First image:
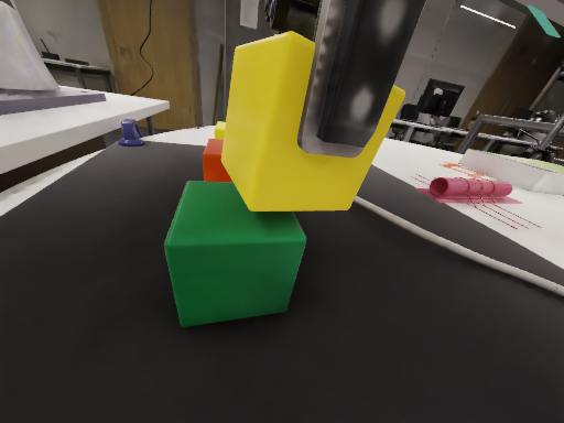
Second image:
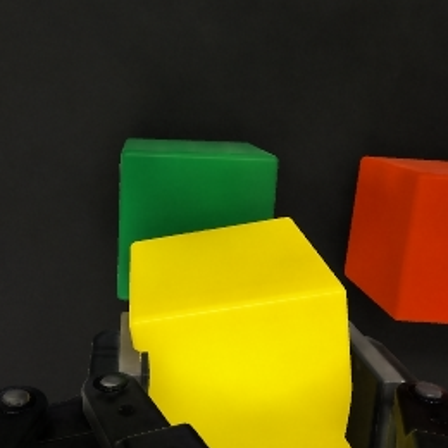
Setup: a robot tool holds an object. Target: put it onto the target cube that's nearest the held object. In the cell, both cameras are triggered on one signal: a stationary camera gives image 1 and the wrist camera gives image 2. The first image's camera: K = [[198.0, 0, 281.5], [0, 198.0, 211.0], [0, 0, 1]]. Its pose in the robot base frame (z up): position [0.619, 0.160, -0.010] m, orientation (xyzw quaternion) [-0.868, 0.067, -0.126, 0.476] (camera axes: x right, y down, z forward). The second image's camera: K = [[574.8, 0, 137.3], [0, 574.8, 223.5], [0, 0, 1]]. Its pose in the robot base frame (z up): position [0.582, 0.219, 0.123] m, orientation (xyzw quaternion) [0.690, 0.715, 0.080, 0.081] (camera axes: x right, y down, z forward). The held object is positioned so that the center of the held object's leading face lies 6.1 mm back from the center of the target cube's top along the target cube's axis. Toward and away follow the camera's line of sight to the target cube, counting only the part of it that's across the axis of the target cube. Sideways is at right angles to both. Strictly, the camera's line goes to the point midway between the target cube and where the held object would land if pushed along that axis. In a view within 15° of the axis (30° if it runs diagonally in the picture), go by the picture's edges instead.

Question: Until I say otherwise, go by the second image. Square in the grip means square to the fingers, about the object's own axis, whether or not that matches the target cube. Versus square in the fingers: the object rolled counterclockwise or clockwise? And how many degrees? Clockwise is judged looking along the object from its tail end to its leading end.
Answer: counterclockwise, 12°
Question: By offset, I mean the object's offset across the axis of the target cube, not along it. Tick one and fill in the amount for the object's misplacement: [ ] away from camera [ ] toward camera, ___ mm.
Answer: Away from camera, 22.4 mm
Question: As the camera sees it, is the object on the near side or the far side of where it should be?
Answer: the far side
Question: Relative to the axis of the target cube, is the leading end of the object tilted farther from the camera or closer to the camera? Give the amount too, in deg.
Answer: closer, 6°
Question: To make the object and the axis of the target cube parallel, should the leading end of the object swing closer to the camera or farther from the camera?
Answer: farther
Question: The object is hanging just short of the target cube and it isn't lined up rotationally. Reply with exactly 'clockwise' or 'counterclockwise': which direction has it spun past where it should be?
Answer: counterclockwise
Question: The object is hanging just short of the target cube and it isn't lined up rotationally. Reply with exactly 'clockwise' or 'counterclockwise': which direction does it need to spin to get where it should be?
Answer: clockwise
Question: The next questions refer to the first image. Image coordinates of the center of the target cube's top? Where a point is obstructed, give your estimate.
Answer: (238, 204)
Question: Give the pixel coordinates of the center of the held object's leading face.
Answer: (281, 185)
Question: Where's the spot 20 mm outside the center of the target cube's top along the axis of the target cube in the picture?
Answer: (240, 160)
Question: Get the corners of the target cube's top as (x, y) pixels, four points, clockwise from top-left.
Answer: (186, 179), (279, 183), (309, 238), (161, 243)
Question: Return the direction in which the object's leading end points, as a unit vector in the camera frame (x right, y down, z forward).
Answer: [-0.26, 0.85, 0.47]
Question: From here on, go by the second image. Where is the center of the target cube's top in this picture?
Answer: (195, 231)
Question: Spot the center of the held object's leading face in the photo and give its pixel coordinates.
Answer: (219, 299)
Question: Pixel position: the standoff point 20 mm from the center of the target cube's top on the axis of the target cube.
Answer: (202, 247)
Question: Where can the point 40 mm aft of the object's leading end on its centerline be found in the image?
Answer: (242, 372)
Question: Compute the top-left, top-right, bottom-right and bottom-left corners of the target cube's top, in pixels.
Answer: (120, 150), (280, 156), (266, 306), (116, 301)
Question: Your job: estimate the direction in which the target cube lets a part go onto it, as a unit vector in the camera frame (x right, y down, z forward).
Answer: [0.00, -0.23, 0.97]
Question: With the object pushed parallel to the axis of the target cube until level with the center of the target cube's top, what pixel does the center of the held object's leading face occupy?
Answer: (217, 293)
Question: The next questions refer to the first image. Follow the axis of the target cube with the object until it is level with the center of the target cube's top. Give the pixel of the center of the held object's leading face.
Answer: (279, 196)
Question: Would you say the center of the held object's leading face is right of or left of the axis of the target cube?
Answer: right
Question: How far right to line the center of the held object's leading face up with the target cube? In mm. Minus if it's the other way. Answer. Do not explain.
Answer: -18.7
